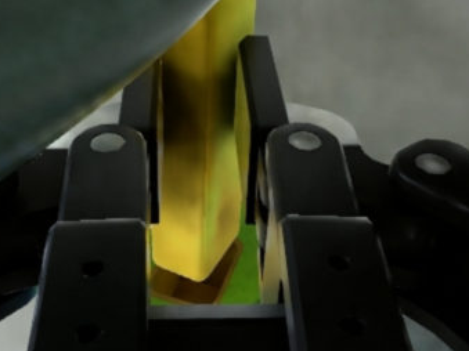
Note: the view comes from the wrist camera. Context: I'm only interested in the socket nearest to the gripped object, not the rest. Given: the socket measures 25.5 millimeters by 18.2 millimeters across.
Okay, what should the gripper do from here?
Roll the gripped object 8° counterclockwise, as seen from its back end. Shift the gripped object 3.0 mm away from the camera. Then guide it straight in.

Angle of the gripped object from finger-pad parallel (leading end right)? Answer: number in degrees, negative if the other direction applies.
0

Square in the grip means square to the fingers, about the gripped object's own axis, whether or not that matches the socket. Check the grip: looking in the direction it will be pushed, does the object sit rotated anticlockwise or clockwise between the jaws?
It sits rotated clockwise between the jaws.

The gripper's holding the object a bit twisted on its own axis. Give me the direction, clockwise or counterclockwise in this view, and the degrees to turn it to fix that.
Counterclockwise, 29°
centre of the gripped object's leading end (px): (196, 250)
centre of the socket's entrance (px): (195, 265)
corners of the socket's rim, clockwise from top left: (181, 227), (240, 243), (211, 309), (146, 289)
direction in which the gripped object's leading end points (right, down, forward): [-0.03, 0.83, 0.55]
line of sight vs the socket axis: 44°
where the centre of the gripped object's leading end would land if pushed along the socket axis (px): (195, 273)
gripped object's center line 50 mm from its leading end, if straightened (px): (200, 84)
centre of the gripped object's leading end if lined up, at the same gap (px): (195, 242)
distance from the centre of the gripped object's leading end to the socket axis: 3.0 mm
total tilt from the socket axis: 2°
